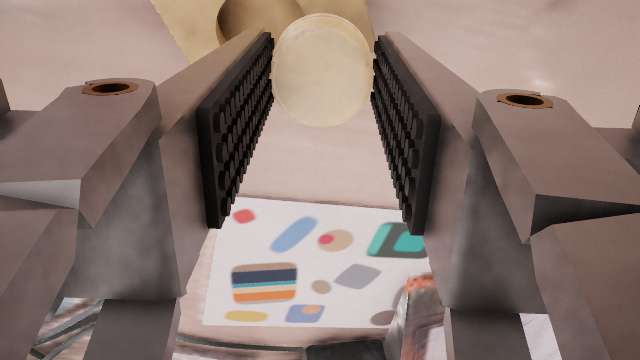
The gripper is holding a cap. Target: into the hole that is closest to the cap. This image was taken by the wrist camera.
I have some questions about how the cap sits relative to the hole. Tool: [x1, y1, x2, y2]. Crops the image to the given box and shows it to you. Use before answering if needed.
[180, 0, 510, 330]
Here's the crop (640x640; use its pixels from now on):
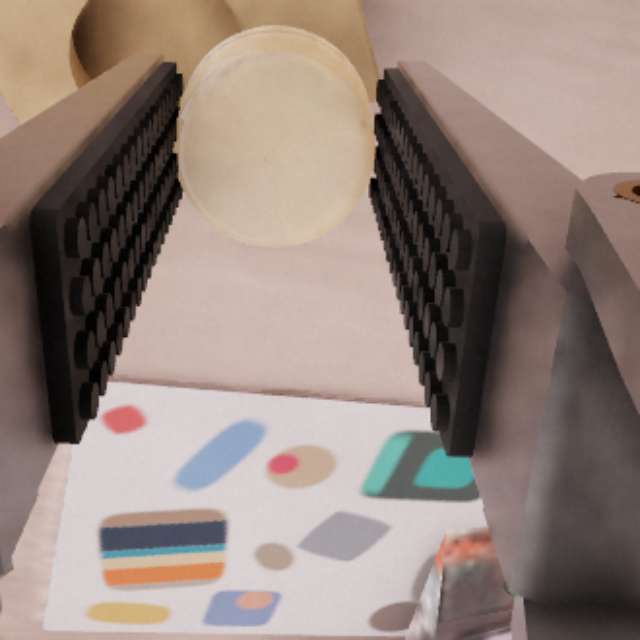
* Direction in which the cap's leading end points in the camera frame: [0.02, -0.50, 0.87]
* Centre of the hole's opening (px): x=159, y=60
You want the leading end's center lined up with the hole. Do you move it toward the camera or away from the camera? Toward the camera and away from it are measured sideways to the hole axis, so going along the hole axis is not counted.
Toward
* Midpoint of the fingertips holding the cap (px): x=278, y=135
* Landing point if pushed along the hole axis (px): x=259, y=59
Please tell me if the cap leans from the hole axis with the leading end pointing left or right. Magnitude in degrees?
Right, 6.4°
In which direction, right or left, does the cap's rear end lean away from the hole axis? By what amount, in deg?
Left, 6.4°
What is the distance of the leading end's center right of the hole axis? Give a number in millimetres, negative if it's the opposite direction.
17.4
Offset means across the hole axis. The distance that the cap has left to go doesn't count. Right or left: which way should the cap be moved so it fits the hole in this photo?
left
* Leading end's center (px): x=275, y=124
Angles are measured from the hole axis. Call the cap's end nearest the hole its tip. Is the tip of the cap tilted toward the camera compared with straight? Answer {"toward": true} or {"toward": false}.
{"toward": false}
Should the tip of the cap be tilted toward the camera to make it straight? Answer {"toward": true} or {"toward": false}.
{"toward": true}
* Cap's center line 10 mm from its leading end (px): x=274, y=142
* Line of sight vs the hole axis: 26.1°
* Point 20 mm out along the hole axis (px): x=163, y=119
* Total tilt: 16.9°
